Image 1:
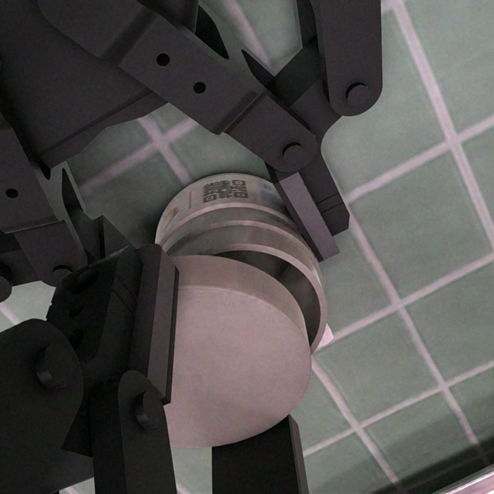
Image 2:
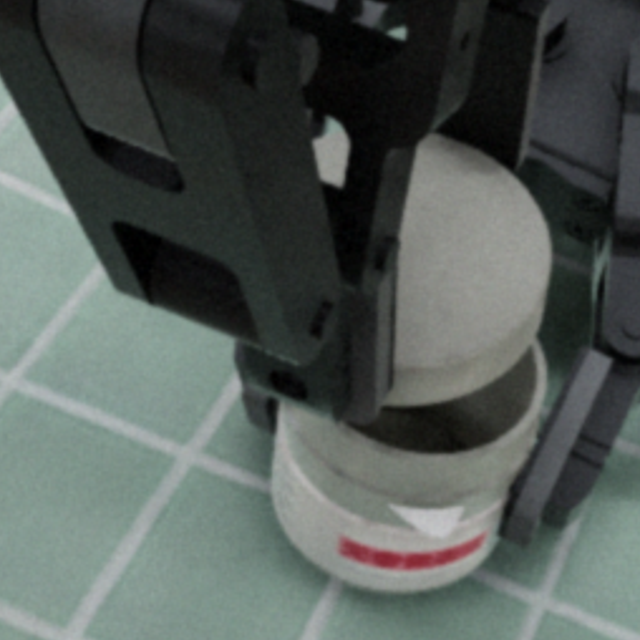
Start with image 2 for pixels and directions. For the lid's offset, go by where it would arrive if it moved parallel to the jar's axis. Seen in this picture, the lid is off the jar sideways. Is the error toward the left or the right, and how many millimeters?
Toward the left, 8 mm

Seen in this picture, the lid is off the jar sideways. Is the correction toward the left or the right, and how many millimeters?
Toward the right, 8 mm

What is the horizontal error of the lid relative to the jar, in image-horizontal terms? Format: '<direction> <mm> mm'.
left 8 mm

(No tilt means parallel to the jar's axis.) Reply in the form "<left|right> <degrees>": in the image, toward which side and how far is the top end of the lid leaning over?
left 6

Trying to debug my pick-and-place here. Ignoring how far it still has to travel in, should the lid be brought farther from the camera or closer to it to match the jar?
Closer

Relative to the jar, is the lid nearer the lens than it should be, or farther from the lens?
Farther

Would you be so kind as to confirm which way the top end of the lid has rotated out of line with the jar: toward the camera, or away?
Toward
